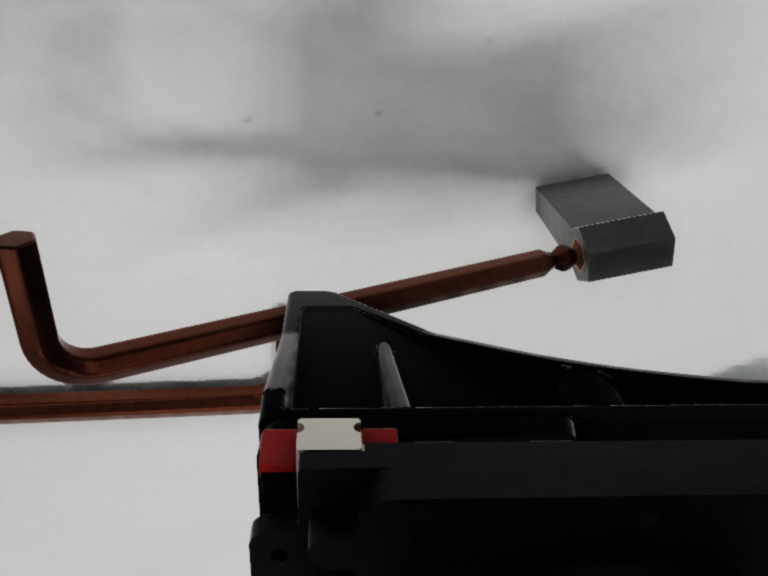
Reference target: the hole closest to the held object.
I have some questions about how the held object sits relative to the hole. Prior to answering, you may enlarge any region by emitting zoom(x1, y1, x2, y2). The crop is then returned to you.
zoom(500, 190, 620, 310)
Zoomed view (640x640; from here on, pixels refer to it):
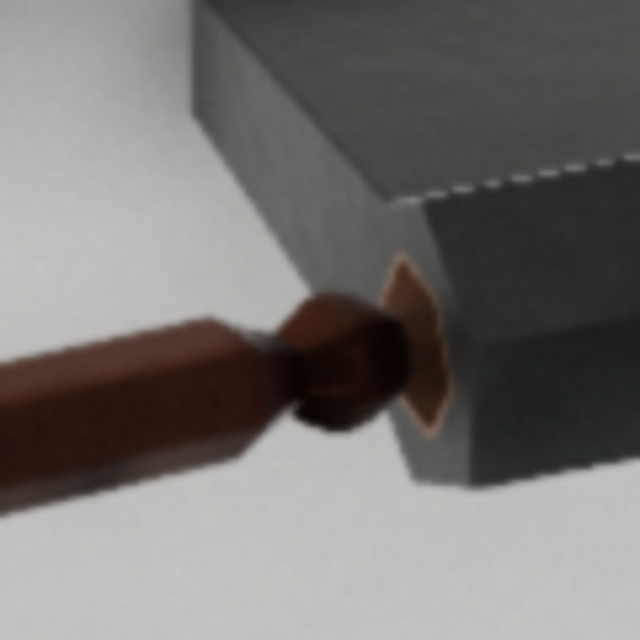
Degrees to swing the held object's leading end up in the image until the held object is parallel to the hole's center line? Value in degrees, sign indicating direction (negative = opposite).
-1
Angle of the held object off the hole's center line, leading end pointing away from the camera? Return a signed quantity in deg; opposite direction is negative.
22
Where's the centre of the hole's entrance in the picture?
(415, 345)
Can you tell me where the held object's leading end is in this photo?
(388, 350)
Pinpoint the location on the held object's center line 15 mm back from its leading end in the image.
(192, 394)
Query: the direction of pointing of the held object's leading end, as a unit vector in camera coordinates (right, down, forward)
[0.89, -0.19, 0.42]
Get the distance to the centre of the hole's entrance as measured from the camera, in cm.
23.9 cm
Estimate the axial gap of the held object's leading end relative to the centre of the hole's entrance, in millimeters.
1.6 mm
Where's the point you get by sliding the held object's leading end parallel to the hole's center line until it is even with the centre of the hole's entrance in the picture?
(414, 345)
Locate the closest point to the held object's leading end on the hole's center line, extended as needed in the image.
(389, 350)
